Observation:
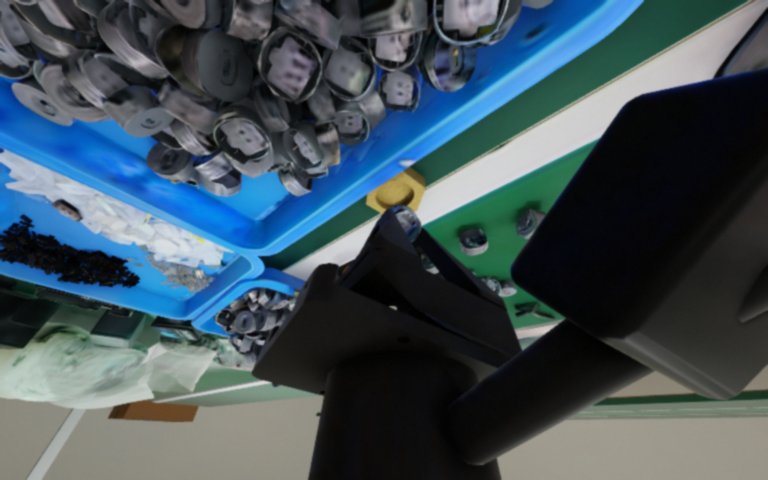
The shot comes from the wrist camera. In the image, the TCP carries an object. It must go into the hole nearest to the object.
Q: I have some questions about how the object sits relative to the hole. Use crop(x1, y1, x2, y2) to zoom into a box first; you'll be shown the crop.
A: crop(330, 130, 470, 270)
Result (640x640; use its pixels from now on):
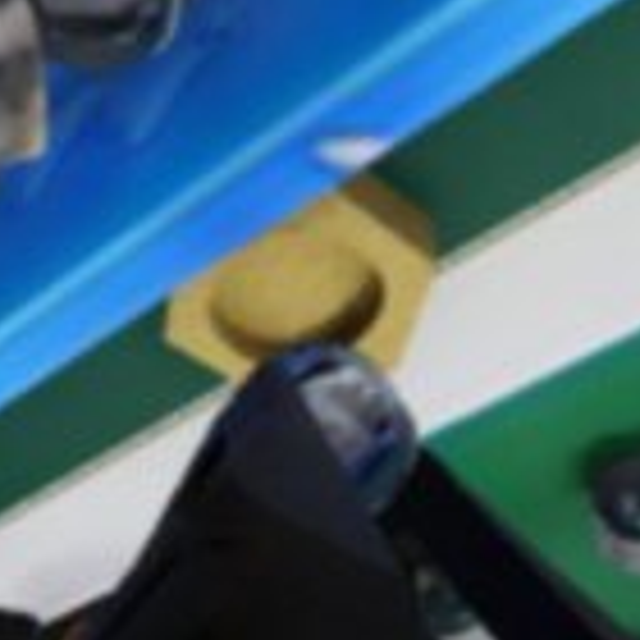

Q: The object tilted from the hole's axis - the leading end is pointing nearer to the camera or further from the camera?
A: further

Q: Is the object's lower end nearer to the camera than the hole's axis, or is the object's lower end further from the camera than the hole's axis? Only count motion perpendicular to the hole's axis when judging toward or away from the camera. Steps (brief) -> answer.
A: Leading end at [311, 425], hole at [295, 304]
Gap along the axis ≈ 38.3 mm
Pushed straight in, it lands at [308, 266]
Its miss has a component of 38.5 px nearer to the camera
Scale that way ≈ 4.26 px/mm
Offset = 38.5 / 4.26 = 9.0 mm
Final answer: nearer

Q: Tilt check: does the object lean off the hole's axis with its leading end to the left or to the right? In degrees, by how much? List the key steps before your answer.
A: Leading end at [311, 425]
10 mm back along its center line: [324, 454]
If it were straight, that would be at [312, 474]
The difference has a component of 11.6 px to the right
At about 6.66 px/mm, that's 11.6 / 6.66 = 1.7 mm
Its tail end leans asin(1.7 / 10) = 10° that way, so its leading end points to the left
Final answer: left, 10 degrees
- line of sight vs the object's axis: 28 degrees
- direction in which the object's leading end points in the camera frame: [-0.14, -0.49, 0.86]
